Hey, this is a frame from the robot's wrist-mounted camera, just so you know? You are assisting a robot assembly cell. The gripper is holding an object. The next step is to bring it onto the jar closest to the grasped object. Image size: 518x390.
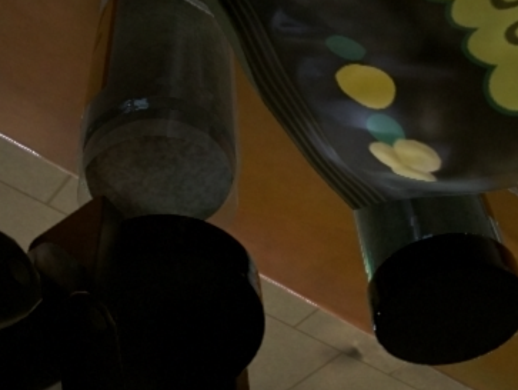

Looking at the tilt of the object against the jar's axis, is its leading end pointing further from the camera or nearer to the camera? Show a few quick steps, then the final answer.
Leading end at (163, 293)
10 mm back along its center line: (163, 323)
If it were straight, that would be at (162, 327)
The difference has a component of 3.9 px nearer to the camera
At about 2.93 px/mm, that's 3.9 / 2.93 = 1.3 mm
Its tail end leans asin(1.3 / 10) = 7° that way, so its leading end points further from the camera
So: further

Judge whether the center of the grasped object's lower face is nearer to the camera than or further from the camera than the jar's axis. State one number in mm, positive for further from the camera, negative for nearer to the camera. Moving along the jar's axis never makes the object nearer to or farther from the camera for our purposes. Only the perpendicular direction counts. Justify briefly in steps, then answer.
Leading end at (163, 293), jar at (159, 179)
Gap along the axis ≈ 32.4 mm
Pushed straight on, it lands at (166, 200)
Its miss has a component of 20.6 px further from the camera
Scale that way ≈ 3.02 px/mm
Offset = 20.6 / 3.02 = 6.8 mm
So: 6.8
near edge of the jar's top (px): (160, 118)
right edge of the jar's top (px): (232, 182)
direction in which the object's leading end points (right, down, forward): [-0.05, -0.62, 0.78]
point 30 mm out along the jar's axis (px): (155, 265)
